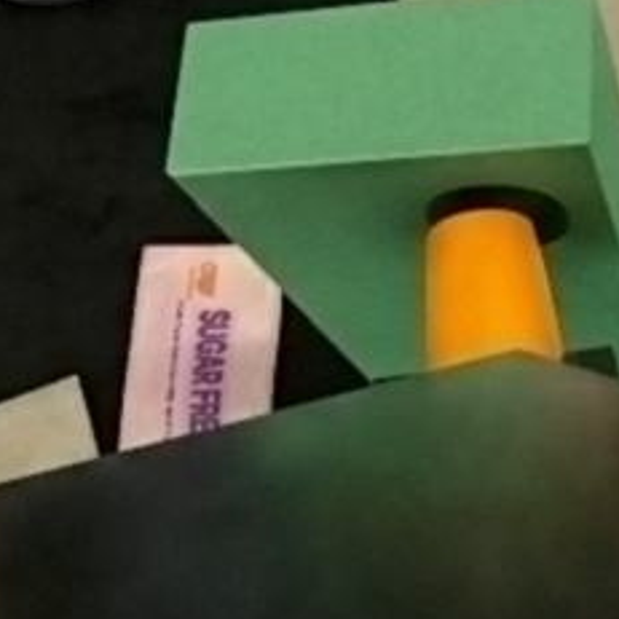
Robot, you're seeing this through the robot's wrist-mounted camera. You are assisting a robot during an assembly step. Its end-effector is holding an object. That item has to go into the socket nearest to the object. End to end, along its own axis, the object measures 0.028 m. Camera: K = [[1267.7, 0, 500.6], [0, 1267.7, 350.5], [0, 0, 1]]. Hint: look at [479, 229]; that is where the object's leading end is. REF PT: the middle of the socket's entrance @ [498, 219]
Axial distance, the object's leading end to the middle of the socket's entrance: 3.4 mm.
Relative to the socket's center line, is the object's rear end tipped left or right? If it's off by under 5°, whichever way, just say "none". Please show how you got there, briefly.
Leading end at [479, 229]
10 mm back along its center line: [487, 296]
If it were straight, that would be at [476, 295]
The difference has a component of 11.2 px right
At about 7.25 px/mm, that's 11.2 / 7.25 = 1.5 mm
Its rear end leans asin(1.5 / 10) = 9° that way, so its leading end points left
Answer: Right
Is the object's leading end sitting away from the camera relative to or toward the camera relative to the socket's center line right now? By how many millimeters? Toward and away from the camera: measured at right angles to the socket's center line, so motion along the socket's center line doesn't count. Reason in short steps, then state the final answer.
Leading end at [479, 229], socket at [498, 219]
Gap along the axis ≈ 3.4 mm
Pushed straight in, it lands at [481, 207]
Its miss has a component of 10.5 px toward the camera
Scale that way ≈ 3.13 px/mm
Offset = 10.5 / 3.13 = 3.4 mm
Answer: Toward, 3.4 mm
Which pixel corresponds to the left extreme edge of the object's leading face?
[426, 234]
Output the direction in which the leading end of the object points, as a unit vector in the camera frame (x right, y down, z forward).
[-0.11, -0.95, 0.30]
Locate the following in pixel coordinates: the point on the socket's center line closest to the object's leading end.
[497, 240]
